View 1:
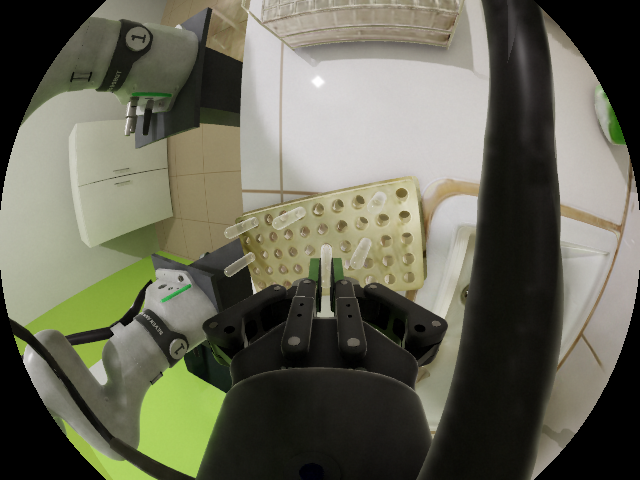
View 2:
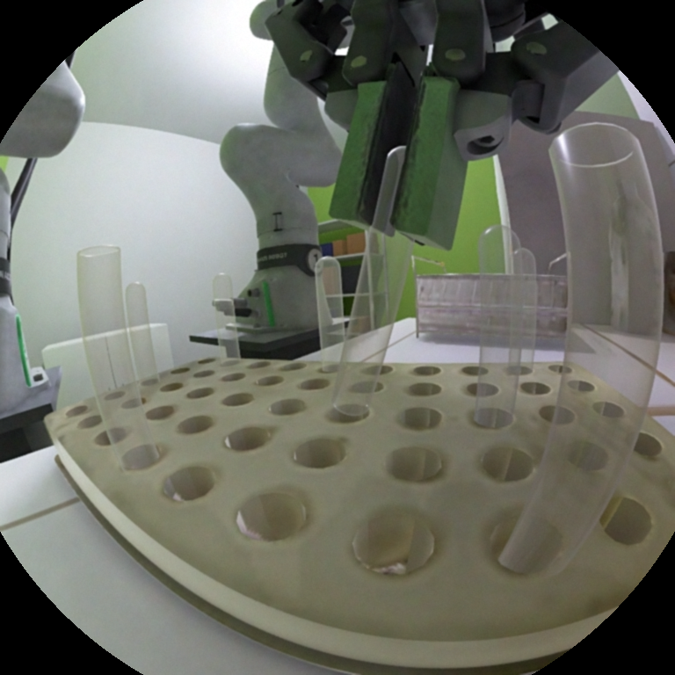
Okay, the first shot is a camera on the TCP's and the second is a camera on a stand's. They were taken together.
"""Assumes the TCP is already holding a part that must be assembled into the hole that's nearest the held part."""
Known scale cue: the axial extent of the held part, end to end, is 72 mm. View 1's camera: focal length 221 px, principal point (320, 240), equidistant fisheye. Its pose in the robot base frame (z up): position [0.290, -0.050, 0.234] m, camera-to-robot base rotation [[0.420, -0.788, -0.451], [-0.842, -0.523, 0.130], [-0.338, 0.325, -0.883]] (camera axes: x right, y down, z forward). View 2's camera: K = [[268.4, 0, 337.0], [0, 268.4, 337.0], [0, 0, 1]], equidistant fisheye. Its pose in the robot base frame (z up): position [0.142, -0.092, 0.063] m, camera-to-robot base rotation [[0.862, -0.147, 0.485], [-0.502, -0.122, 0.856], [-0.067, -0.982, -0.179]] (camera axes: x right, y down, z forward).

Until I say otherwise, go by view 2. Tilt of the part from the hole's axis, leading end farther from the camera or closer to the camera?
farther
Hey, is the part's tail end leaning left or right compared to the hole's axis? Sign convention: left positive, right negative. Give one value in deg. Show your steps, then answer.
Leading end at (350, 404)
30 mm back along its center line: (375, 306)
If it were straight, that would be at (343, 301)
The difference has a component of 30.4 px right
At about 3.83 px/mm, that's 30.4 / 3.83 = 7.9 mm
Its tail end leans asin(7.9 / 30) = 15° that way, so its leading end points left
Answer: -15
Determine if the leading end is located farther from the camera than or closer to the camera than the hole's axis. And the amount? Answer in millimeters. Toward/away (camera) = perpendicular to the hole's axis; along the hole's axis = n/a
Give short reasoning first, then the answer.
View 2: leading end at (350, 404), hole at (349, 412)
View 1: leading end at (326, 249), hole at (326, 248)
Let g be the gap along the axis, d the offset away from view 2's camera, and s the offset to the right in view 2
s ≈ 0.3 mm
In view 2 it looks 2.3 mm out along the axis: 0.89 g + 0.45 d = 2.3
In view 1 it looks 0.2 mm across the axis (right is positive): -0.93 d + 0.36 s = 0.2
Solving: g = 2.6 mm, d = -0.1 mm
Answer: closer, 0.1 mm
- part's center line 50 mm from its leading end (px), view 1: (326, 271)
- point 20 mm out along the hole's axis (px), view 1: (320, 255)
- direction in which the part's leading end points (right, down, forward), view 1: [0.03, -0.34, 0.94]
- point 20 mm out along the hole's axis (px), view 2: (345, 347)
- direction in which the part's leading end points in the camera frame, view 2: [-0.20, 0.92, 0.34]
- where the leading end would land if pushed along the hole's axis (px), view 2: (350, 412)
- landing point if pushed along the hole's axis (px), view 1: (327, 248)
